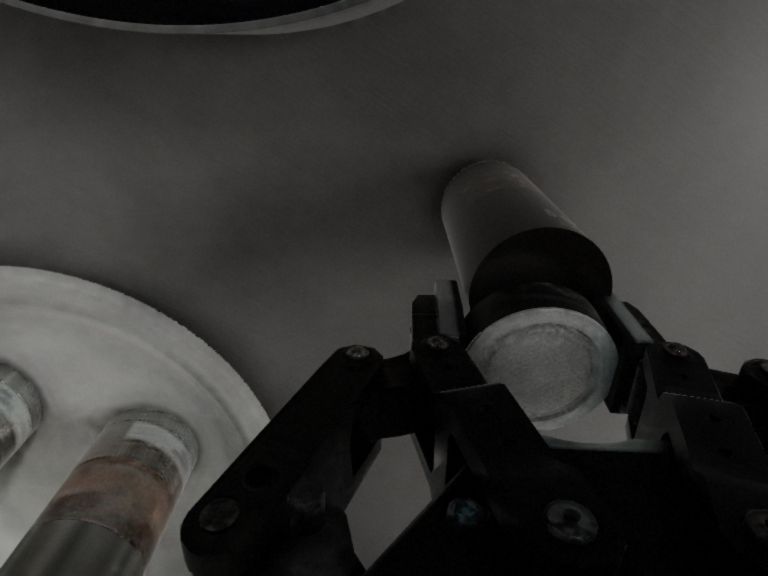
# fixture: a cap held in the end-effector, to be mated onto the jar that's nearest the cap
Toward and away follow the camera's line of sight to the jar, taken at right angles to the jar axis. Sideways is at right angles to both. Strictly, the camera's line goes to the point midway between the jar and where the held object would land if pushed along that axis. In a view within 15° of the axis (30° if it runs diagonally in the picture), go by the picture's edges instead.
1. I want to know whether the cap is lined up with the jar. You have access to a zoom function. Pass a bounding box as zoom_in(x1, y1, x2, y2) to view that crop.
zoom_in(400, 220, 700, 520)
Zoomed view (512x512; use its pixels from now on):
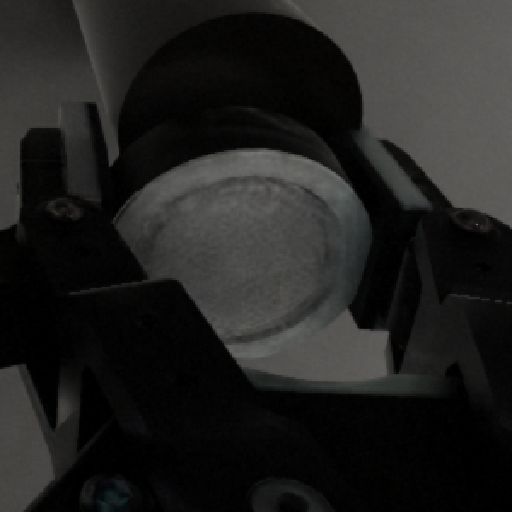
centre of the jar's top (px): [239, 128]
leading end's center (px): [217, 214]
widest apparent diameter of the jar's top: 249 px
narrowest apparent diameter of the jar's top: 211 px
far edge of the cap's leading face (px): [263, 297]
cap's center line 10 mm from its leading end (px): [231, 253]
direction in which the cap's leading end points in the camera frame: [0.02, -0.50, 0.86]
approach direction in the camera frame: [0.01, -0.42, 0.91]
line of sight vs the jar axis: 30°
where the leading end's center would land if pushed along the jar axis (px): [205, 187]
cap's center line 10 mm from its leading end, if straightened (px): [233, 248]
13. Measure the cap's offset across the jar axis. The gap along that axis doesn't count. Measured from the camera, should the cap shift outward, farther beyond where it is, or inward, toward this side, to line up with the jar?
Inward
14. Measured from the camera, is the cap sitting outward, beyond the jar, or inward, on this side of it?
Outward
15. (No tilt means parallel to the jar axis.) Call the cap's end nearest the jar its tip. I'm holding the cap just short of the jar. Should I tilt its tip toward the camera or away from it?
Away from the camera.
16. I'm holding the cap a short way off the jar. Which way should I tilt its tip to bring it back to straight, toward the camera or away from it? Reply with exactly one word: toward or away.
away
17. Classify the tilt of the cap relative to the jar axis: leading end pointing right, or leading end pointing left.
right
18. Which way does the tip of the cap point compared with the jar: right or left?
Right
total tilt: 5°
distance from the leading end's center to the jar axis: 12 mm
